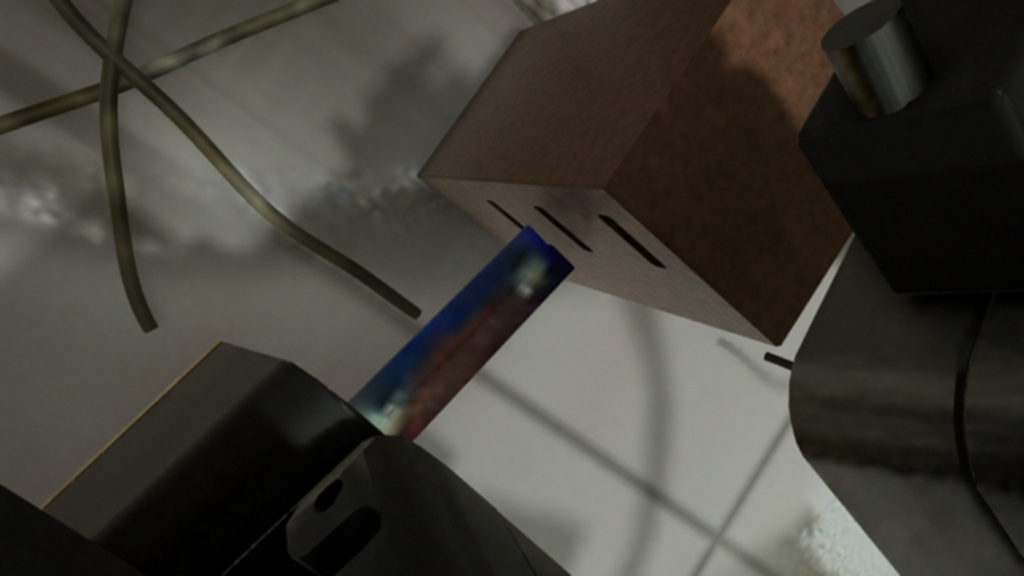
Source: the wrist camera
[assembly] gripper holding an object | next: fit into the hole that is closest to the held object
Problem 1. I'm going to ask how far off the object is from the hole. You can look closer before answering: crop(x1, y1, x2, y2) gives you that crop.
crop(300, 160, 680, 540)
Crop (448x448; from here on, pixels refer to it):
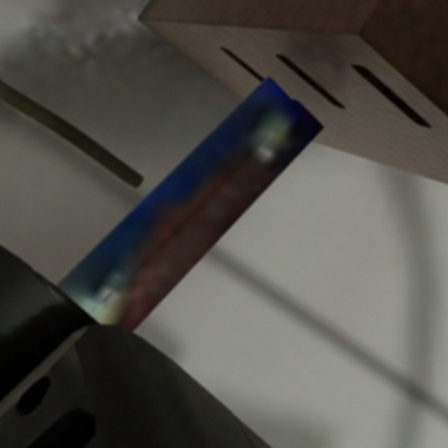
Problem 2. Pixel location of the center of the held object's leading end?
[297, 100]
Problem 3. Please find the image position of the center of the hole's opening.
[311, 82]
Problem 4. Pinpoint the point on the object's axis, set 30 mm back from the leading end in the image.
[150, 251]
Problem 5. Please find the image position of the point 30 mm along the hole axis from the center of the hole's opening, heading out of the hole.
[190, 258]
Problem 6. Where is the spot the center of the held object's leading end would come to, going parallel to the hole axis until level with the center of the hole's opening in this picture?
[308, 84]
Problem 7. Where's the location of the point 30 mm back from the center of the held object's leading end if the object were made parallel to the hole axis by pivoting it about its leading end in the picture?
[178, 275]
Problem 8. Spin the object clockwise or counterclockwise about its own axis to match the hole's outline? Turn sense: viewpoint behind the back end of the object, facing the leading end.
Clockwise
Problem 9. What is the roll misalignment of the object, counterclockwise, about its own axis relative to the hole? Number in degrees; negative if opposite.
+7.9
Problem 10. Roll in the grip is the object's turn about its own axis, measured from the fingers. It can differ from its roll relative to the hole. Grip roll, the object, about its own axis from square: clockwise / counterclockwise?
Counterclockwise
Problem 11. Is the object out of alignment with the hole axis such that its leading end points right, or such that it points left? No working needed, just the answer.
Right
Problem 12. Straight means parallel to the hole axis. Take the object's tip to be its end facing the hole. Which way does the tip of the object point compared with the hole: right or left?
Right
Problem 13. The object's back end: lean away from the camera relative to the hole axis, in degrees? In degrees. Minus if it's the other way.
+1.4
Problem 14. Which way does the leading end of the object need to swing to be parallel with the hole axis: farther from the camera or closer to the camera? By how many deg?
Farther, 1.4°
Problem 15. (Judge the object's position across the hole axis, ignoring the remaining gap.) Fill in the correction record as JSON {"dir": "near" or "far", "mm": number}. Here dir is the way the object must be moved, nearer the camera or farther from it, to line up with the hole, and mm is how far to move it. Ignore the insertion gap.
{"dir": "near", "mm": 2}
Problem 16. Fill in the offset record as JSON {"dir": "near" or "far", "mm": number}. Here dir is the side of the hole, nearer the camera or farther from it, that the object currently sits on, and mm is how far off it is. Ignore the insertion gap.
{"dir": "far", "mm": 2}
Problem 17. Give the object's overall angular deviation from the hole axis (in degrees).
9.8°
